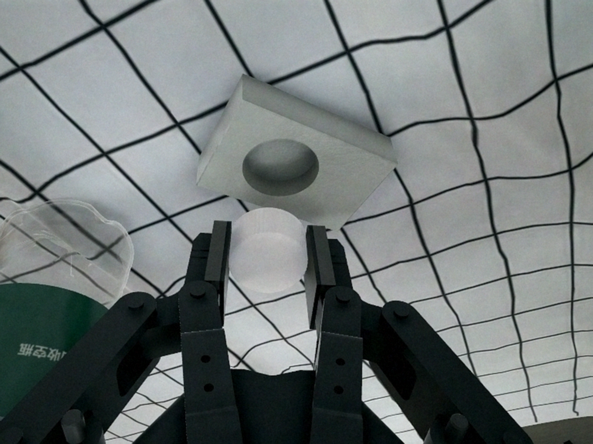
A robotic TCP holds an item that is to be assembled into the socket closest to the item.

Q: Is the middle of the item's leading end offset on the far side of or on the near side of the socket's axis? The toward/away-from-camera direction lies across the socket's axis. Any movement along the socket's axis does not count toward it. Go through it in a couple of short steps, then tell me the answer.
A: Leading end at (268, 238), socket at (280, 169)
Gap along the axis ≈ 23.6 mm
Pushed straight in, it lands at (266, 198)
Its miss has a component of 28.6 px to the far side
Scale that way ≈ 1.68 px/mm
Offset = 28.6 / 1.68 = 17.0 mm
Final answer: far side

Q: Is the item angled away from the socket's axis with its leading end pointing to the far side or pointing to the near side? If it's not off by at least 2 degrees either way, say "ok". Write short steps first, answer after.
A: Leading end at (268, 238)
10 mm back along its center line: (268, 254)
If it were straight, that would be at (268, 257)
The difference has a component of 3.3 px to the near side
At about 1.56 px/mm, that's 3.3 / 1.56 = 2.1 mm
Its tail end leans asin(2.1 / 10) = 12° that way, so its leading end points to the far side
Final answer: far side
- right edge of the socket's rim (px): (319, 167)
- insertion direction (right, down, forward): [-0.06, -0.74, 0.67]
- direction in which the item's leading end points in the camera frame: [-0.05, -0.58, 0.81]
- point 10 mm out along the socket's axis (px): (281, 185)
